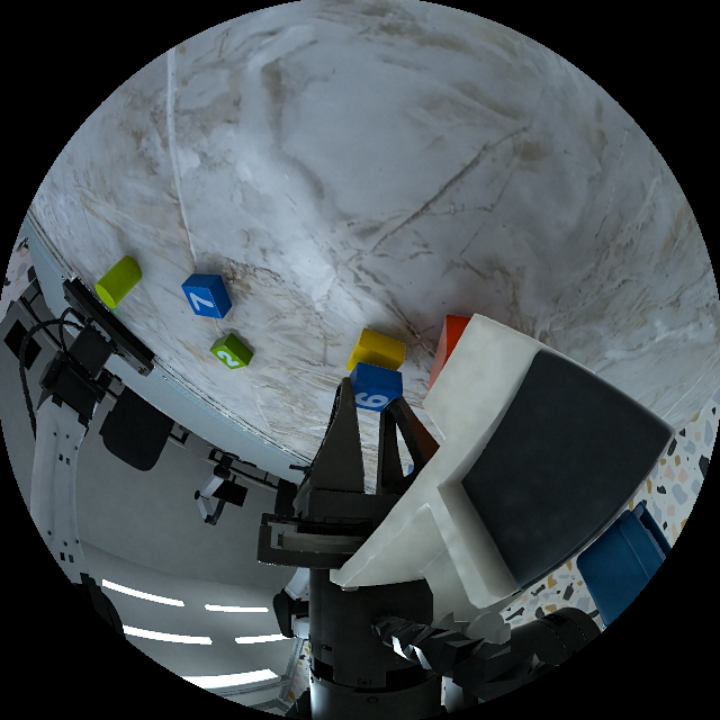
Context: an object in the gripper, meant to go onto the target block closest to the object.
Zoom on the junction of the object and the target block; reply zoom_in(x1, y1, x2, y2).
zoom_in(300, 310, 420, 430)
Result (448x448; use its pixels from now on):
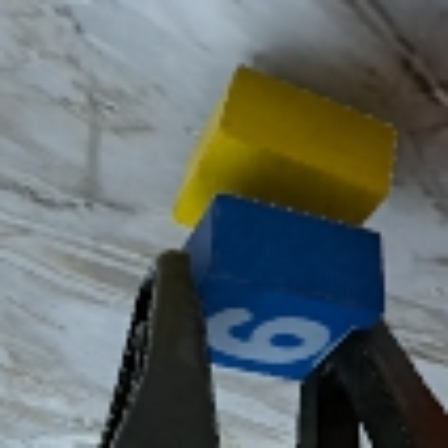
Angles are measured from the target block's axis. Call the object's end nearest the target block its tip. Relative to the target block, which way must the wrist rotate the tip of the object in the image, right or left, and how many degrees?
Right, 10 degrees
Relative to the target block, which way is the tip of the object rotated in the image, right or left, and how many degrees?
Left, 10 degrees
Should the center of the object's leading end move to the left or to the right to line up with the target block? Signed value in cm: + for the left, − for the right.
0.1
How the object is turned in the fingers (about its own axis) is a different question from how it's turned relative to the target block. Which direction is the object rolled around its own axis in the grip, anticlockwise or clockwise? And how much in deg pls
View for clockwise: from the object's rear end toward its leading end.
Clockwise, 1°
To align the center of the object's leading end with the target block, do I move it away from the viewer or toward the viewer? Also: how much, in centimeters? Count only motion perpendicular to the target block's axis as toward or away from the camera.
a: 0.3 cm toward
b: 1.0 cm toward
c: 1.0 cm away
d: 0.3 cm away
a
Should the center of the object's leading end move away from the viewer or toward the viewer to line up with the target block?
Toward
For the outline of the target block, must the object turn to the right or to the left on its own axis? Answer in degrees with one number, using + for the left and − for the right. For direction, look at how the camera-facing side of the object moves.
2
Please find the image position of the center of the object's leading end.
(268, 254)
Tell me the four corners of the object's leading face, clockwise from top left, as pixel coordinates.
(216, 186), (384, 229), (310, 310), (160, 277)
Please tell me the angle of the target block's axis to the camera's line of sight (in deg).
55°
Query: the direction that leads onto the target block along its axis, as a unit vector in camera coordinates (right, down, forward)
[0.21, -0.78, 0.59]
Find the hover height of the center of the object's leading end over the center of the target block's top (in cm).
0.6 cm
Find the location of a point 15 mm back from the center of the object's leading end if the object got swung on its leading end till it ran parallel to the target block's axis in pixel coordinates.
(249, 334)
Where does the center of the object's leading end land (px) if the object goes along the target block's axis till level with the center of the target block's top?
(275, 222)
